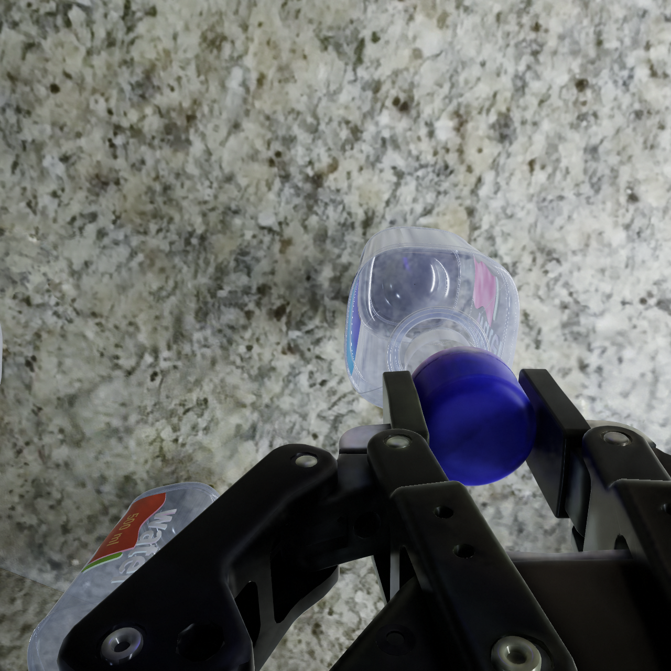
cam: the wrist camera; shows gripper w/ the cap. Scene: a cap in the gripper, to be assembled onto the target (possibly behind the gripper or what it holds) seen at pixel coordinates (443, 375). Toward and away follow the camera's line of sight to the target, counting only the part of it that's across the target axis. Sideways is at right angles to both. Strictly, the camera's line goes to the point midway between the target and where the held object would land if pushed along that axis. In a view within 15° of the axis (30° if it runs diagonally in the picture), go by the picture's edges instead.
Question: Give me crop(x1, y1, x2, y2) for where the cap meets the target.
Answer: crop(360, 260, 570, 470)
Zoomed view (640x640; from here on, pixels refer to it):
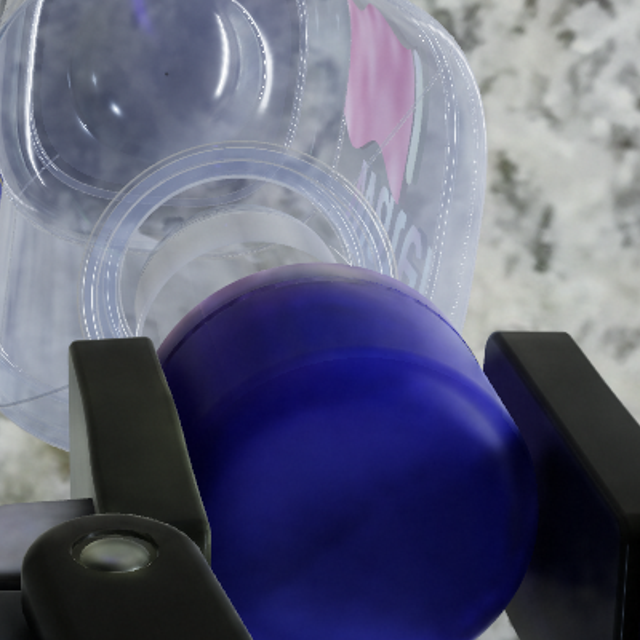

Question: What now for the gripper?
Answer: Swing the cap's rear end 6 degrees towards the camera, pivoting on its leading end. Shift the cap 2.3 mm left and 3.6 mm towards the camera. Then push it straight on.
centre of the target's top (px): (254, 351)
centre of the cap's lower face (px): (307, 423)
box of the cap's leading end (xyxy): [133, 260, 482, 576]
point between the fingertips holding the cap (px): (308, 436)
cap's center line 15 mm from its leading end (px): (339, 500)
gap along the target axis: 13.3 mm
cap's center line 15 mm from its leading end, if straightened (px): (331, 484)
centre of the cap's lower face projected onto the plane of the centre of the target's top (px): (289, 376)
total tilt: 6 degrees
